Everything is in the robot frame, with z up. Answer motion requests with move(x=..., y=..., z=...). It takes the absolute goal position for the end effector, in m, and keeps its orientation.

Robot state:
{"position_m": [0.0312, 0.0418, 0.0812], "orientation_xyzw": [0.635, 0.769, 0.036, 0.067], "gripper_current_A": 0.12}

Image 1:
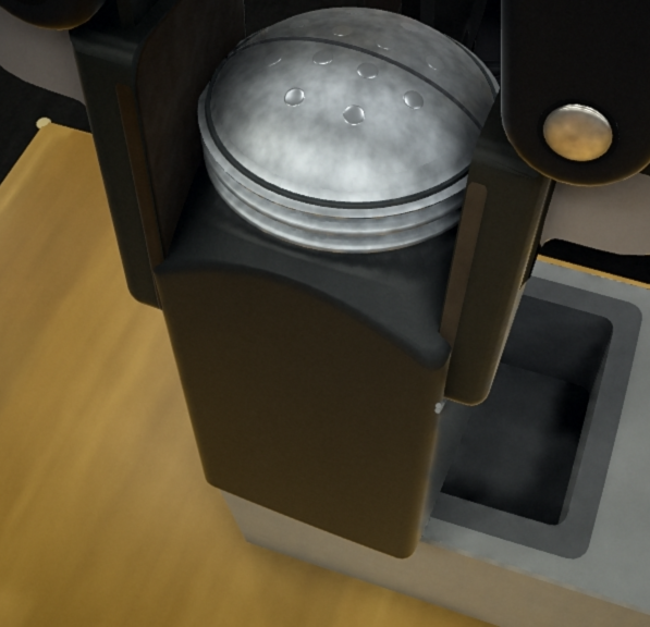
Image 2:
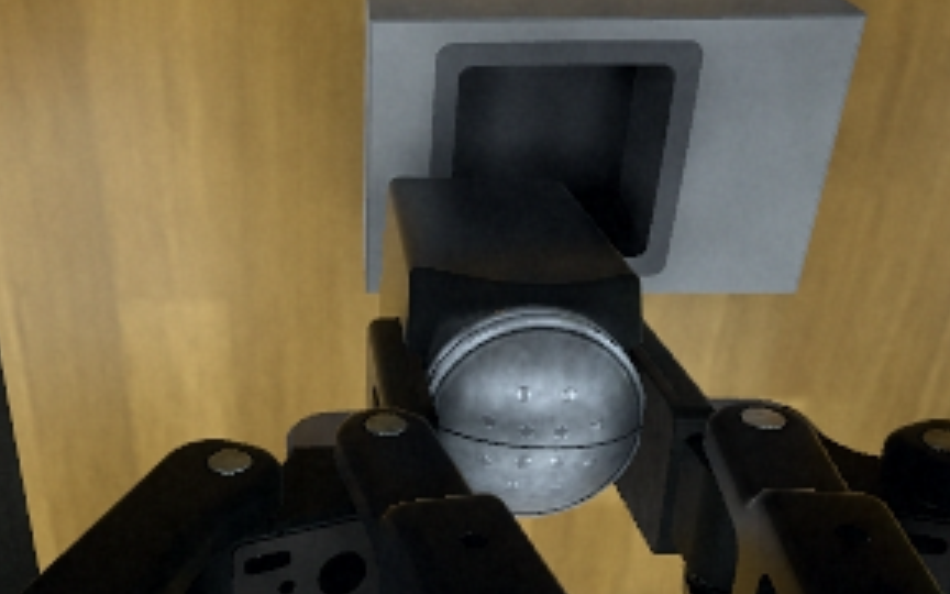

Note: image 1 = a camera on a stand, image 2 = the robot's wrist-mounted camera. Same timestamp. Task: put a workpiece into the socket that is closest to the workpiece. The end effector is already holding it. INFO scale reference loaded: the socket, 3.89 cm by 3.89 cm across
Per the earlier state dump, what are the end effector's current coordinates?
[0.0312, 0.0418, 0.0812]
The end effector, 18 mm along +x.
move(x=0.0492, y=0.0418, z=0.0812)
